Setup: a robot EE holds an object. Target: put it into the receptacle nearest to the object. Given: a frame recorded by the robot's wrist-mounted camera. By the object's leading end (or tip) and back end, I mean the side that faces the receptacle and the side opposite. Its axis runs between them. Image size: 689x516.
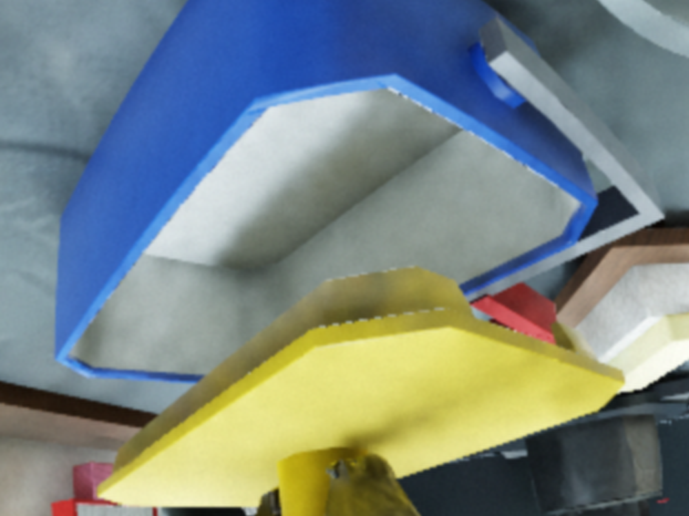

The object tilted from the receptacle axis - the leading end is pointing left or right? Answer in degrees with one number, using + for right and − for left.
1
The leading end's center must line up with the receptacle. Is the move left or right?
Left
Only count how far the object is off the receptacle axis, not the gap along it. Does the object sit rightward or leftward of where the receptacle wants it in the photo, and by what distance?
Rightward, 4.2 mm
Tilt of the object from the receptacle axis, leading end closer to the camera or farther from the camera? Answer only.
Farther
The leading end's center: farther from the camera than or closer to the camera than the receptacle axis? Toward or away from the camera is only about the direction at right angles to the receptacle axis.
Farther
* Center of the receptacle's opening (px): [285, 299]
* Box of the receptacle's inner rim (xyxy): [55, 56, 609, 387]
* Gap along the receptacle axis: 19.8 mm
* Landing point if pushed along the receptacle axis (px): [307, 324]
